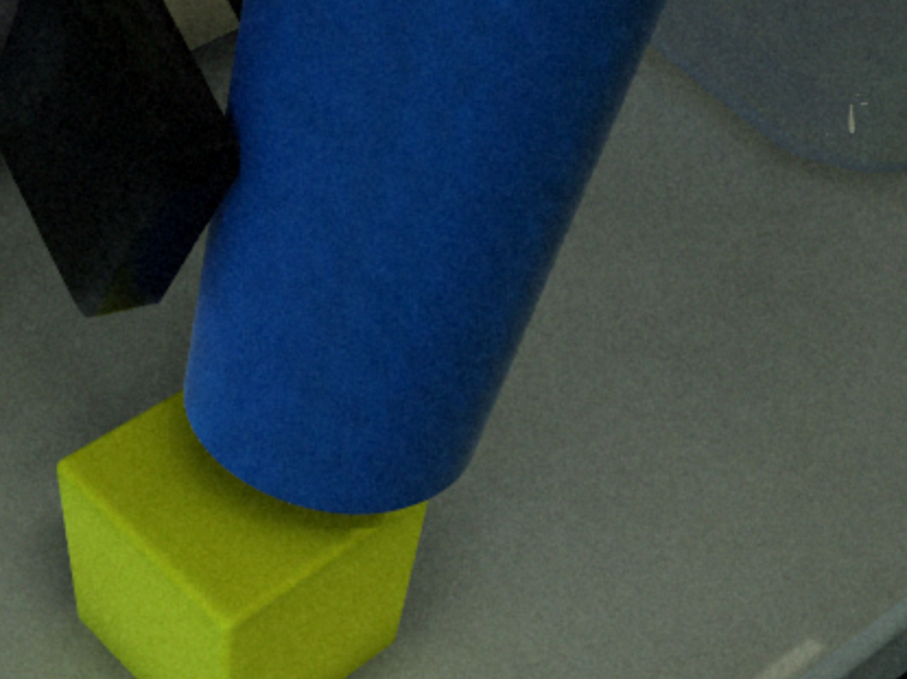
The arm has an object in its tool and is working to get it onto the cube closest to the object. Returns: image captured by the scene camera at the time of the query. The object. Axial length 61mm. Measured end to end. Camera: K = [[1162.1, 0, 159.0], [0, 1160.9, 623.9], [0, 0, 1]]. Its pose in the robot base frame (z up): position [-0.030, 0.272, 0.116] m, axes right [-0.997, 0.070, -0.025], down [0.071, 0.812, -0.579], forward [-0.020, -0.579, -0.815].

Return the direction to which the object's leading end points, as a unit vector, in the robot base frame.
[0.12, 0.05, -0.99]
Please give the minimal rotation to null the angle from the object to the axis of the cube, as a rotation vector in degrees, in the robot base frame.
[-3, 7, 0]
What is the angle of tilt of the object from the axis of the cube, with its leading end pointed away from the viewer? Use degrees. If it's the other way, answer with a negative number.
-4
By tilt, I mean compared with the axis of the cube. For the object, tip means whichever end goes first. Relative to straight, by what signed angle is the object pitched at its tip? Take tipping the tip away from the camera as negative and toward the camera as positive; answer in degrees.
+4°
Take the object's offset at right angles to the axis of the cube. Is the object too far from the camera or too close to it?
Too far from the camera, by 5 mm.
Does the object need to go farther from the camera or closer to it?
Closer to the camera, by 5 mm.
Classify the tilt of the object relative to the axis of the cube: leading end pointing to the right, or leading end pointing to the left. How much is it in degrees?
Left, 6 degrees
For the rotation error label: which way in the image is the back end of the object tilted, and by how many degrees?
Right, 6°
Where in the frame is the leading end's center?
(330, 409)
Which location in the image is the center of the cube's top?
(241, 471)
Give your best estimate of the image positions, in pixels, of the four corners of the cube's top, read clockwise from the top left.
(49, 458), (254, 341), (438, 485), (225, 629)
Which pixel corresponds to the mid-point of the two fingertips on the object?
(319, 219)
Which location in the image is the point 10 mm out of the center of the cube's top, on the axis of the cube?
(244, 400)
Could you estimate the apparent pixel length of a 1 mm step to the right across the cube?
9.7
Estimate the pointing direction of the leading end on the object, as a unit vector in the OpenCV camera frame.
[-0.09, 0.62, 0.78]
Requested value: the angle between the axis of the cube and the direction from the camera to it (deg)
43 degrees
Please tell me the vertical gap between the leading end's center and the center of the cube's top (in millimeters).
5 mm
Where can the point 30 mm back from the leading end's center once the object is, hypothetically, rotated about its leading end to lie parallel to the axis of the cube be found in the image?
(365, 136)
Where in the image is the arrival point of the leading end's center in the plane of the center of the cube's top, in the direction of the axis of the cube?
(325, 444)
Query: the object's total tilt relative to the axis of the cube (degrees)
7 degrees
